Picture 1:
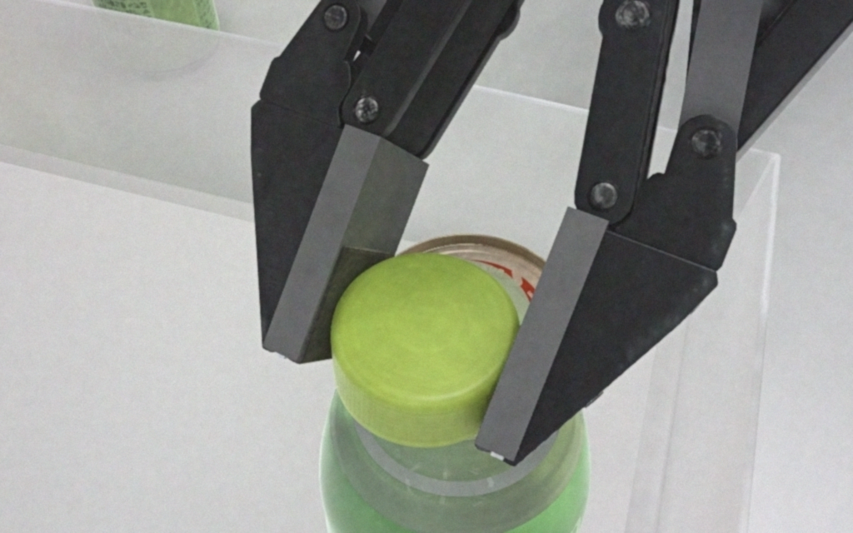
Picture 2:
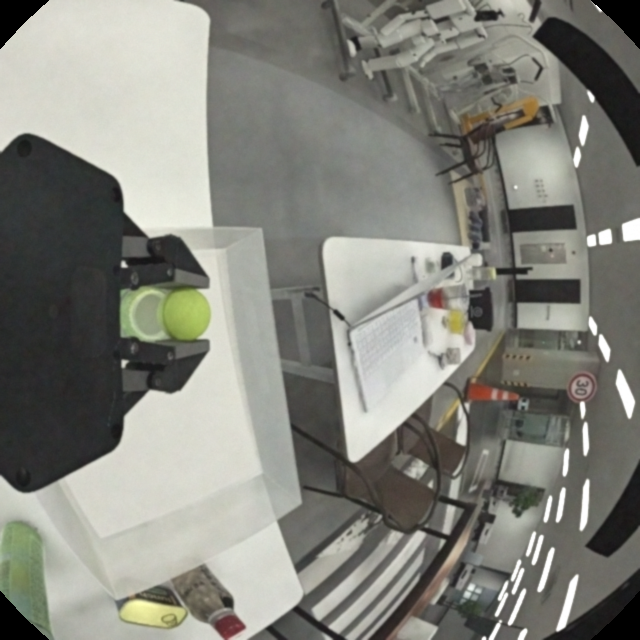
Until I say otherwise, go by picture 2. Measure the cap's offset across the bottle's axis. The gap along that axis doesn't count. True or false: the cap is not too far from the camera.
False
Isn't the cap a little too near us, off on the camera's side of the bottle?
No
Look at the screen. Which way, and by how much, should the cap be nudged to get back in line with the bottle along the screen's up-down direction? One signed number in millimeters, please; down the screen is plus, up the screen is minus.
+1.0 mm
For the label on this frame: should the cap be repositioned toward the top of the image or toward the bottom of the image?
Bottom
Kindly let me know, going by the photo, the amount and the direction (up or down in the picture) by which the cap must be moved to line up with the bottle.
Down, 1.0 mm
